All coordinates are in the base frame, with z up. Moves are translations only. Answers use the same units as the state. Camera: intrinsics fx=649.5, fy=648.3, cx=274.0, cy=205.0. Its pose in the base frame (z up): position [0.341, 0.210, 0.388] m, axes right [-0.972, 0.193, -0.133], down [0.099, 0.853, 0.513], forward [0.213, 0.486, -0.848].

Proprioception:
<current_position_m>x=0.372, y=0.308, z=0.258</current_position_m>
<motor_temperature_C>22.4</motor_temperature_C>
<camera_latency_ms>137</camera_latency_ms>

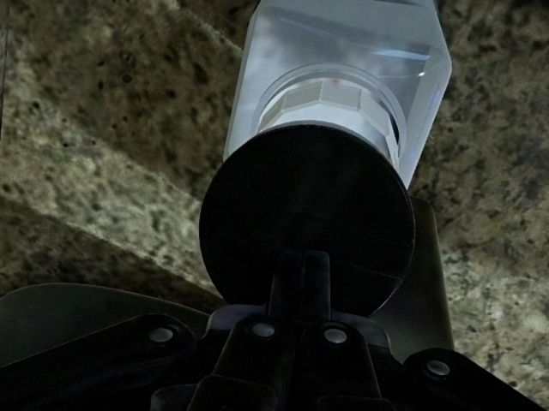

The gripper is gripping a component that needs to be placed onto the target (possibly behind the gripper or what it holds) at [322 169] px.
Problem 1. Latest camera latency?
137 ms
